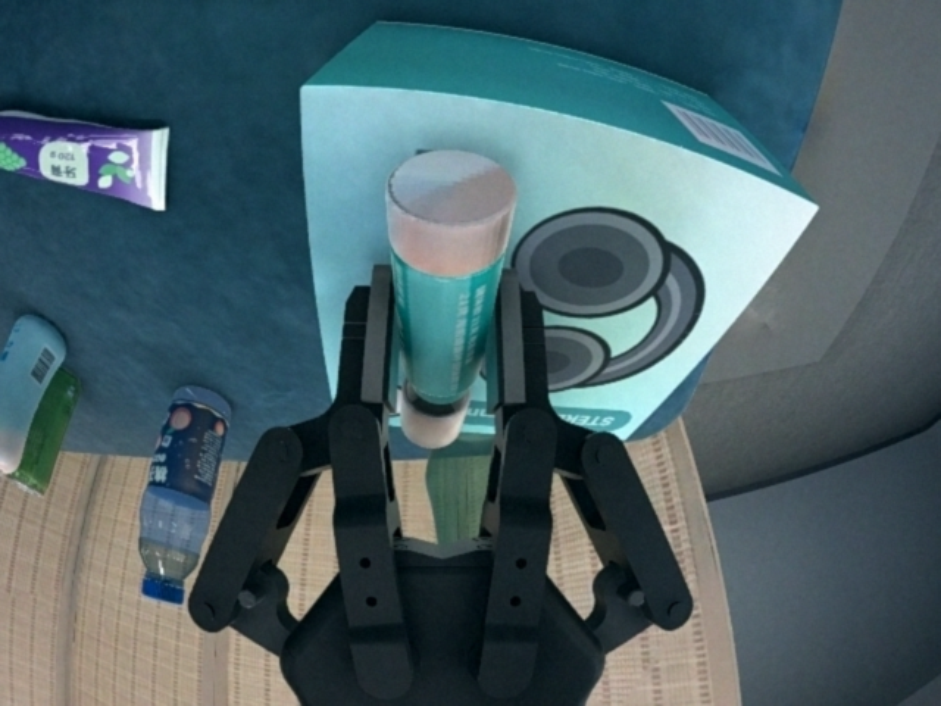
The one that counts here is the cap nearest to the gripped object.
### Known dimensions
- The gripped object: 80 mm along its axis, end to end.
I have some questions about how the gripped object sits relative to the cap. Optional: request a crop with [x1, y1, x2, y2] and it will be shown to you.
[300, 190, 600, 490]
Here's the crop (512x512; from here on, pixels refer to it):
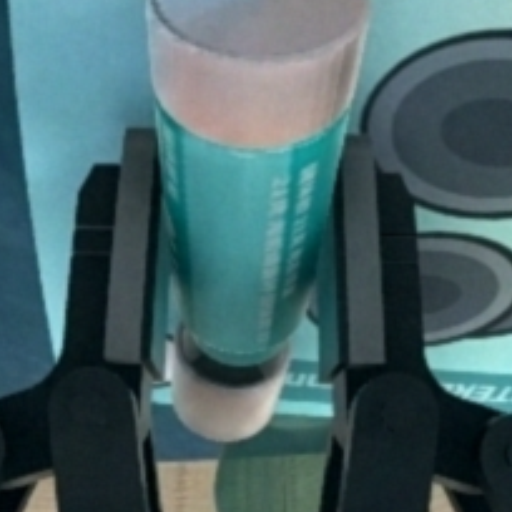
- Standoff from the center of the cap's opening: 12 mm
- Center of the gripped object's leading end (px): (240, 318)
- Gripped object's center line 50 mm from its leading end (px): (249, 155)
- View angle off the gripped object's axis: 27.7 deg
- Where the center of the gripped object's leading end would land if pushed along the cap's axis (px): (234, 350)

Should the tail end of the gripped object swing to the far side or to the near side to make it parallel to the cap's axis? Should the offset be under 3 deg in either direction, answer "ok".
Far side

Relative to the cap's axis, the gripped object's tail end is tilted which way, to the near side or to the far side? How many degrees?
Near side, 7.6 deg
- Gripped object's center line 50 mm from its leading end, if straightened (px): (279, 128)
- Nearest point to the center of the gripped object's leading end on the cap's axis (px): (240, 308)
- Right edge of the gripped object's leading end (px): (292, 327)
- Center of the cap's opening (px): (233, 340)

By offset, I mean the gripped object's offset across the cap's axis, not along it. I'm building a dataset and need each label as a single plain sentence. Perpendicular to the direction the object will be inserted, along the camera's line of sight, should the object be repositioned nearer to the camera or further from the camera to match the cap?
It should be repositioned further from the camera.

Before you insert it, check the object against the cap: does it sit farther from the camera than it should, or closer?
Closer

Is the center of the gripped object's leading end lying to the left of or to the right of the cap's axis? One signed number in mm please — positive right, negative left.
+1
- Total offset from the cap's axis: 2 mm
